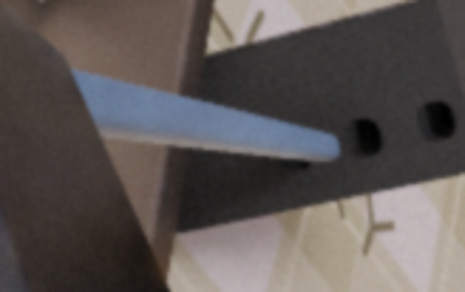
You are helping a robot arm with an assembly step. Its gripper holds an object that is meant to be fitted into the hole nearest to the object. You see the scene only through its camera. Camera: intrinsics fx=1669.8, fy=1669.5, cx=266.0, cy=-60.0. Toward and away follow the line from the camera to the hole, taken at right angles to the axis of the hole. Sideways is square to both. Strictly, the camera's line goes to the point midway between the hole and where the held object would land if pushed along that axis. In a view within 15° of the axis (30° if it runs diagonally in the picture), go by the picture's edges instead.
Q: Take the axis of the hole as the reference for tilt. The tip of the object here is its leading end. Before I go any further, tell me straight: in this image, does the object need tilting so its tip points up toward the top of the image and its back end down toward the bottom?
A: Yes
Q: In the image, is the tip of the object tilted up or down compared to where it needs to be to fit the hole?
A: down
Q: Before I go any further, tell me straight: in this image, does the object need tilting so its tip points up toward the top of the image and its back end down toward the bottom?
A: Yes
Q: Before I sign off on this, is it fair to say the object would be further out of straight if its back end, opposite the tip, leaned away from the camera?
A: No
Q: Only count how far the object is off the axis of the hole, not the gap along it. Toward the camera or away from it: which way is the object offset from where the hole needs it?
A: Away
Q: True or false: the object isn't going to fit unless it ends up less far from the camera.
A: True
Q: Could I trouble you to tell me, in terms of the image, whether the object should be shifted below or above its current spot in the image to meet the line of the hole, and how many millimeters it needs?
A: Below, 1.2 mm
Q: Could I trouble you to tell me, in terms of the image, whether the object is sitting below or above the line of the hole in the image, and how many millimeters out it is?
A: Above, 1.2 mm
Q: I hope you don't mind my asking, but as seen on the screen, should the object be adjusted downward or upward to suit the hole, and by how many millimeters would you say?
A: Downward, 1.2 mm
